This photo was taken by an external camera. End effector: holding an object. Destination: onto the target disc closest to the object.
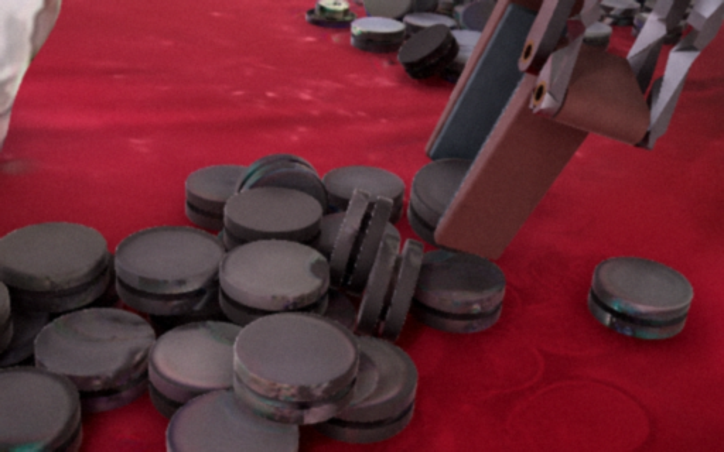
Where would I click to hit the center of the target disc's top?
(456,273)
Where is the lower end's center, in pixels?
(458,220)
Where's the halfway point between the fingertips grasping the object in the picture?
(461,197)
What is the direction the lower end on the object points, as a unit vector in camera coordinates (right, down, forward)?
[-0.09, 0.75, 0.65]
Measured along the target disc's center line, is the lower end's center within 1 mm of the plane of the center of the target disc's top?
no
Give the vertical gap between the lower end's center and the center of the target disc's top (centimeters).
2.06 cm
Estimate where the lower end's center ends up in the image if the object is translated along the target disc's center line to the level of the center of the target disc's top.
(450,274)
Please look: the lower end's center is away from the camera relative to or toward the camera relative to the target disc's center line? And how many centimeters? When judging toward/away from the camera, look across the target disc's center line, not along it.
toward, 0.11 cm
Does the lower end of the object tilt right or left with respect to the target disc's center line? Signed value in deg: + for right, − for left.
-3
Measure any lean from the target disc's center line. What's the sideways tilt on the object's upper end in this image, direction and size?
Right, 3°
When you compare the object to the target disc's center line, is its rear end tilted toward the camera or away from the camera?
toward
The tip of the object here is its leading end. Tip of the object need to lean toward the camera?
Yes
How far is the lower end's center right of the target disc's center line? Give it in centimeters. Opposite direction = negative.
-0.21
